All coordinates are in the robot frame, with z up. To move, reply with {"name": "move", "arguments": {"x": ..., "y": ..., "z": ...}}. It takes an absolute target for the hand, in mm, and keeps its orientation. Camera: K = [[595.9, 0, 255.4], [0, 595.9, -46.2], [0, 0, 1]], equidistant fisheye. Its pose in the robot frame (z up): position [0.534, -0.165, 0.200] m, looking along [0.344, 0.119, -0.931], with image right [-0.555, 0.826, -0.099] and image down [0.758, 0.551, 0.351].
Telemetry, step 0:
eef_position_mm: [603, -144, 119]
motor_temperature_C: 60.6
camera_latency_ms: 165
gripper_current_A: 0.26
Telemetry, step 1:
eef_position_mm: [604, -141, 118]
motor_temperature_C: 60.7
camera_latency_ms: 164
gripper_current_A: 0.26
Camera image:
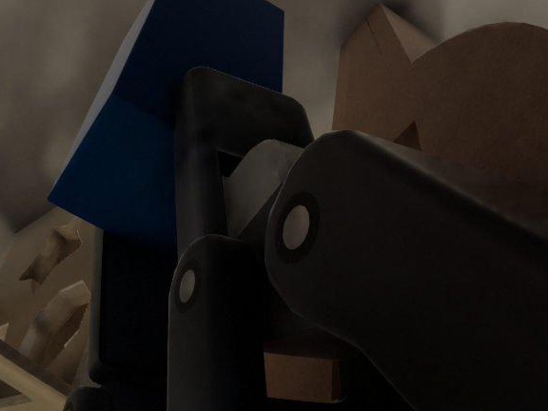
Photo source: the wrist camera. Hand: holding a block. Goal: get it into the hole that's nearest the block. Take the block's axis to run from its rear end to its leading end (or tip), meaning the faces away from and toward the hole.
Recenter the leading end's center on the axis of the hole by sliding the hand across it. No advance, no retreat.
{"name": "move", "arguments": {"x": 609, "y": -141, "z": 127}}
